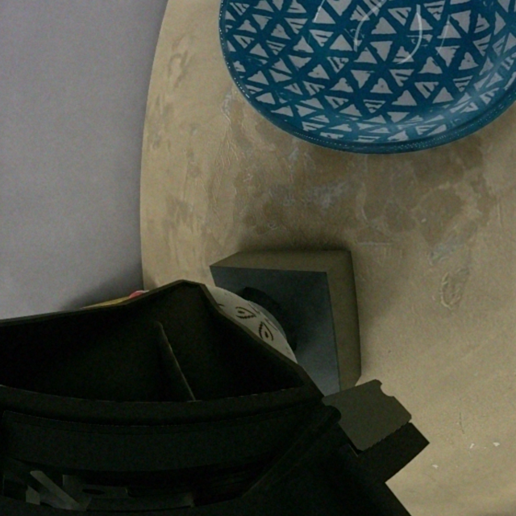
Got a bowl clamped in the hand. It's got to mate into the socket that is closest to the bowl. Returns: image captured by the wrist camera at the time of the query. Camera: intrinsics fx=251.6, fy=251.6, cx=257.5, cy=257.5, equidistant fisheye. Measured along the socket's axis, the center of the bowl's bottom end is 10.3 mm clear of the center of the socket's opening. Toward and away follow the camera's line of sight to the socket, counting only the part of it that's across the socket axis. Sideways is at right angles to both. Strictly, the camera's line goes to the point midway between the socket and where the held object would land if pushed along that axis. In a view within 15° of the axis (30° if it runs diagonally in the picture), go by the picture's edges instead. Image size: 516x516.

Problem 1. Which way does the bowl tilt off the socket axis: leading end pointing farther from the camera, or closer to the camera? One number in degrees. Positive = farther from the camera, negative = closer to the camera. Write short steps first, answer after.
If it were straight, the bowl would be seen about 58° from end-on
It's seen about 55° from end-on
Its back end leans 58 - 55 = 3° closer to the camera, so its leading end points farther from the camera
Answer: 3
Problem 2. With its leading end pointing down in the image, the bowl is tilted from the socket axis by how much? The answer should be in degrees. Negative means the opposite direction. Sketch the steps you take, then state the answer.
Leading end at (256, 330)
10 mm back along its center line: (246, 339)
If it were straight, that would be at (245, 338)
The difference has a component of 1.3 px down in the image
At about 1.56 px/mm, that's 1.3 / 1.56 = 0.8 mm
Its back end leans asin(0.8 / 10) = 5° that way, so its leading end points up in the image
Answer: -5
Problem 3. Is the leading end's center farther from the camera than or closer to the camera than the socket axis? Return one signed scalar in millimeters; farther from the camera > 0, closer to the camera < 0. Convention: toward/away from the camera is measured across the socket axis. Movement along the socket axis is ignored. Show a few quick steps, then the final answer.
Leading end at (256, 330), socket at (261, 325)
Gap along the axis ≈ 10.3 mm
Pushed straight in, it lands at (266, 322)
Its miss has a component of 5.5 px closer to the camera
Scale that way ≈ 0.8 px/mm
Offset = 5.5 / 0.8 = 6.9 mm
Answer: -6.9
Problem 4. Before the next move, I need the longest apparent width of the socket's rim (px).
85
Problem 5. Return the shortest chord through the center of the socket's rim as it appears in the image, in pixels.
47
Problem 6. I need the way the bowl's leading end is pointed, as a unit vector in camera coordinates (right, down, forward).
[0.59, -0.39, 0.71]
